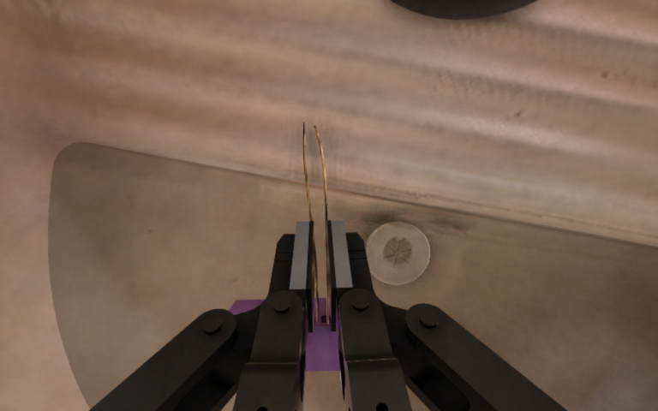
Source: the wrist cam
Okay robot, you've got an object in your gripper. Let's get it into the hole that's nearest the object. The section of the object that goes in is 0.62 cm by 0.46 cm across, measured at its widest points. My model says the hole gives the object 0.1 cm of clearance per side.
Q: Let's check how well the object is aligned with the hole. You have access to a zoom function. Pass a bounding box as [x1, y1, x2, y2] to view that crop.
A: [270, 260, 370, 360]
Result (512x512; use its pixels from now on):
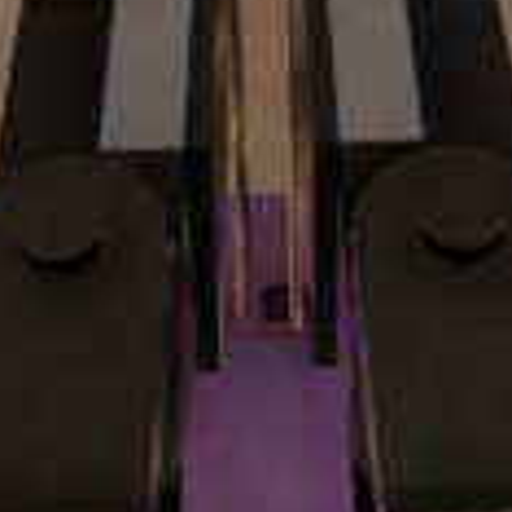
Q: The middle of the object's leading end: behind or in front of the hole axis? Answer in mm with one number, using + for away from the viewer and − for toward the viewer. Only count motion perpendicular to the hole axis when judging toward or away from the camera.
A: -4.5
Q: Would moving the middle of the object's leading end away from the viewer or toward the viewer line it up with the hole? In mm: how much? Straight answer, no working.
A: 4.5 mm away
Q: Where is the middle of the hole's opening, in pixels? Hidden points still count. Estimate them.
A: (303, 302)
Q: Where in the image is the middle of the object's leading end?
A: (270, 319)
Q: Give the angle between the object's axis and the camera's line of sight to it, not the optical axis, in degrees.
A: 63.3
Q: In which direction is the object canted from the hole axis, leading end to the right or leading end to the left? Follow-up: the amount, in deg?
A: 0.9° right
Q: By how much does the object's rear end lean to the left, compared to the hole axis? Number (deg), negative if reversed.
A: 0.9
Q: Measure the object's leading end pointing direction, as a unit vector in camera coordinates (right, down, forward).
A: [0.05, 0.99, 0.13]
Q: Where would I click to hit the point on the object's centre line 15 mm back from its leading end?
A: (261, 148)
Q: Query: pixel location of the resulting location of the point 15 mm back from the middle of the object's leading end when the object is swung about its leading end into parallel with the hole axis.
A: (263, 149)
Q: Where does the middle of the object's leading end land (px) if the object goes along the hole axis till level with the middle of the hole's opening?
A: (270, 329)
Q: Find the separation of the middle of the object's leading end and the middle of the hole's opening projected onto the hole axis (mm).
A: 0.9
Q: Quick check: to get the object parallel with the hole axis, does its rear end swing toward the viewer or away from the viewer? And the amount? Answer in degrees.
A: 1.3° toward
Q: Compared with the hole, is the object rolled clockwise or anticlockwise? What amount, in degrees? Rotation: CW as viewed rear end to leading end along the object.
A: Unclear from this view: somewhere between 17.0° clockwise and 12.0° anticlockwise. I'd look again from closer, or from another side.
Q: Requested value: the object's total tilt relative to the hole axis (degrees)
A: 1.6
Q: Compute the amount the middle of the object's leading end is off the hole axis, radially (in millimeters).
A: 5.3
